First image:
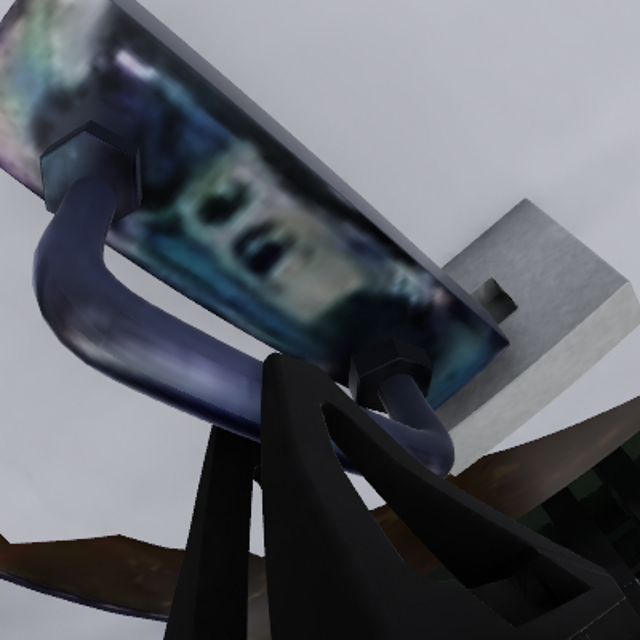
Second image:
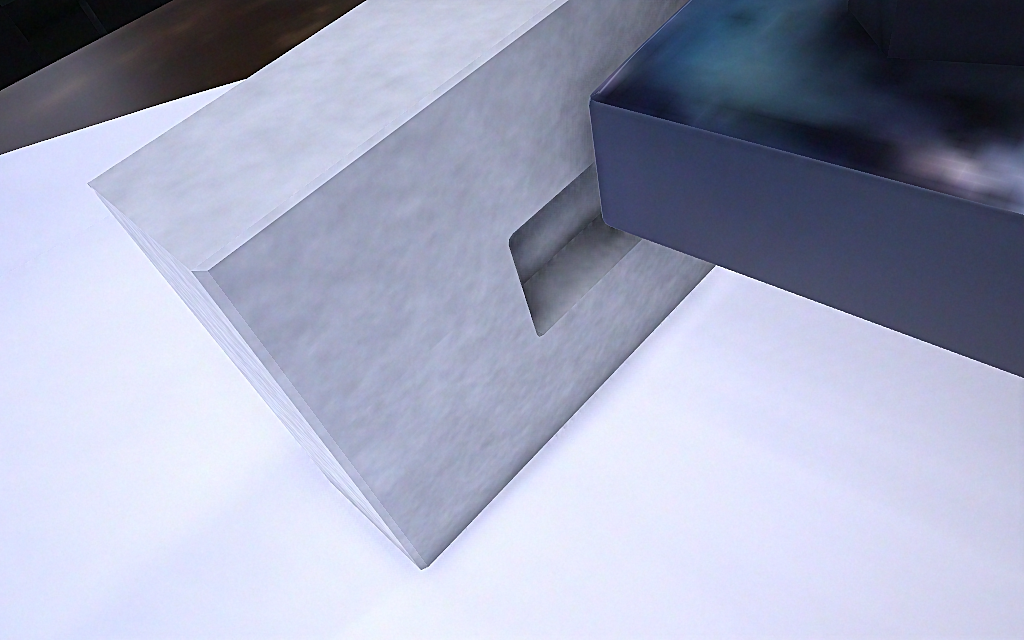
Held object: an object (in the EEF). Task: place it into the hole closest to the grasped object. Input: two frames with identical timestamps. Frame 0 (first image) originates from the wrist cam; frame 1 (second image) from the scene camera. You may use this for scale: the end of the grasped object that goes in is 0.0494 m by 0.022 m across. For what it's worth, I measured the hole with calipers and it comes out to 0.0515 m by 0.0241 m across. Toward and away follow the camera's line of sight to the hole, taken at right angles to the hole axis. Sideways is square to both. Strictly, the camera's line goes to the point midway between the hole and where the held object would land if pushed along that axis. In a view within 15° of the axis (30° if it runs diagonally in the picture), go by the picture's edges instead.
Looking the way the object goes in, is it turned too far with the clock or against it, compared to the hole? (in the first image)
With it
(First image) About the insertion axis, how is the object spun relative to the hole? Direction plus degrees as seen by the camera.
CW 3°
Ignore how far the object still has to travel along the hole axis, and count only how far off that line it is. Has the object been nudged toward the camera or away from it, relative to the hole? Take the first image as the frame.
Toward it
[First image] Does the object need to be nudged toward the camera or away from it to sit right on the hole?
Away from it
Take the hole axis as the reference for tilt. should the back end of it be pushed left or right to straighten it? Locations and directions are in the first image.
right
